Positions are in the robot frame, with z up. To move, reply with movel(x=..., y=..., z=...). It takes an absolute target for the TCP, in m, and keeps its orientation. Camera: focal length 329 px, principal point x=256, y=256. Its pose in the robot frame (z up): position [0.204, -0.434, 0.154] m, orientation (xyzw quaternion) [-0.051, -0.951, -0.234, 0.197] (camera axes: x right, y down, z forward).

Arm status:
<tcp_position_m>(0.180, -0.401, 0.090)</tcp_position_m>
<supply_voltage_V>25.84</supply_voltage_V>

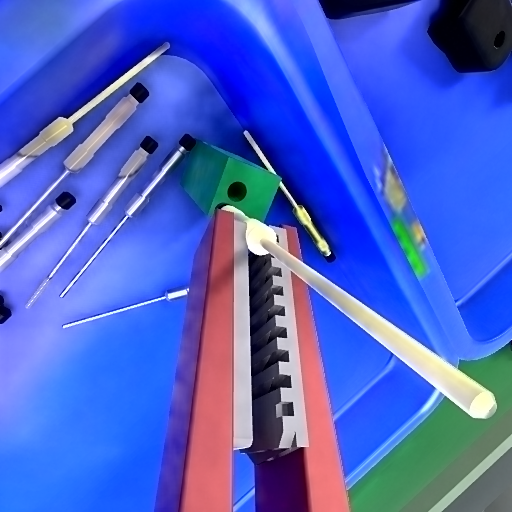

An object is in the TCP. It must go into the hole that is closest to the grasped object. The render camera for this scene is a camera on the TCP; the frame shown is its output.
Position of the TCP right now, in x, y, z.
(0.180, -0.401, 0.090)

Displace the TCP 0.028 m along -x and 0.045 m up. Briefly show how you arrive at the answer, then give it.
Now at (0.180, -0.401, 0.090)
Move by (-0.028, 0.000, 0.045)
x: 0.180 - 0.028 = 0.152
y: -0.401 + 0.000 = -0.401
z: 0.090 + 0.045 = 0.135
Final answer: movel(x=0.152, y=-0.401, z=0.135)

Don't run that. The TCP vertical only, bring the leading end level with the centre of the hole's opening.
movel(x=0.180, y=-0.401, z=0.081)
